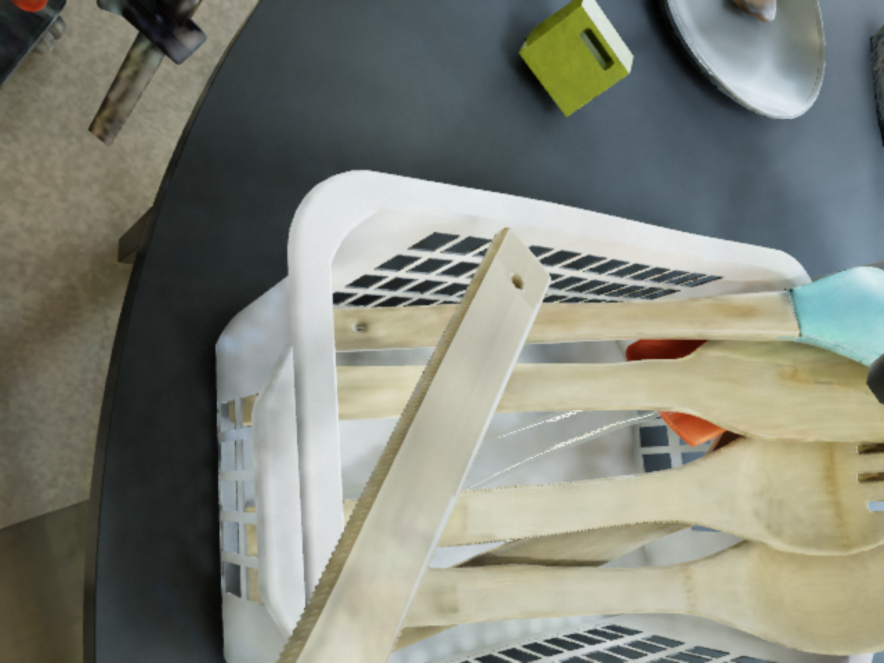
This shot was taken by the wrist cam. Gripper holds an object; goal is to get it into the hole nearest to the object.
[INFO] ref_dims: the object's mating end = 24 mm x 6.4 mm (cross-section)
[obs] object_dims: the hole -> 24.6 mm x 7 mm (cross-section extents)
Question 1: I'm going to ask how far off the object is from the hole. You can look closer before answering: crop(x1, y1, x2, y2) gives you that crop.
crop(300, 0, 850, 550)
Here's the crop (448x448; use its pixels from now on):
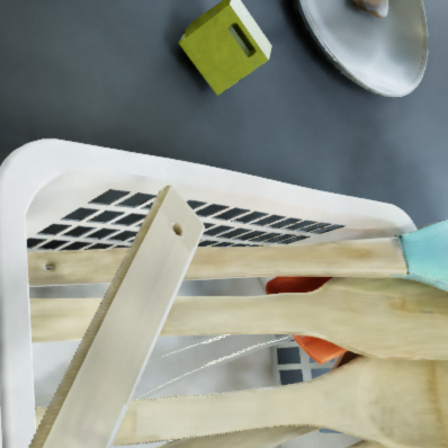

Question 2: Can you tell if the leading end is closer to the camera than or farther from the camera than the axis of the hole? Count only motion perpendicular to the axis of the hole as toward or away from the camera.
farther

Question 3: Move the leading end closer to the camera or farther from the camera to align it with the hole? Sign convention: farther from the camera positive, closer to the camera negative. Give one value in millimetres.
-2.7

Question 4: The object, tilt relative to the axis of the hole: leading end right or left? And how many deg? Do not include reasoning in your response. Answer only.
right, 5°

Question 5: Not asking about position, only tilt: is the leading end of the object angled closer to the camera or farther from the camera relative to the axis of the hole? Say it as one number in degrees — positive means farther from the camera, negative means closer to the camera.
-1

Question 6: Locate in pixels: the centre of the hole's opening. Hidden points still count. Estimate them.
(242, 40)

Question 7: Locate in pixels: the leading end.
(183, 207)

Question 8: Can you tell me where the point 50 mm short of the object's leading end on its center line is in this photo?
(146, 278)

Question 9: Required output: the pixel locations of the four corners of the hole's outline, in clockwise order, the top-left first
(226, 28), (235, 21), (257, 52), (248, 58)

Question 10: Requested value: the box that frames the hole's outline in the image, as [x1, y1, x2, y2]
[226, 21, 257, 58]

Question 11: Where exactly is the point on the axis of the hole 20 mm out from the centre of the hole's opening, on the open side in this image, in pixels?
(239, 49)

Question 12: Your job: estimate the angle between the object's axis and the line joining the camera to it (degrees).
32°

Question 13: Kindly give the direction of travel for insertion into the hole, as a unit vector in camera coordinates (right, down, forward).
[0.25, -0.56, 0.79]

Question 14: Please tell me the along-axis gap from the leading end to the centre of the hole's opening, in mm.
221.3 mm

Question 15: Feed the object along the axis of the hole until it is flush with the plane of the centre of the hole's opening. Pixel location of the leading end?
(240, 43)

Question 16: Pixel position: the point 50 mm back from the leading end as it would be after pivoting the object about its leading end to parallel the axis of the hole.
(158, 280)
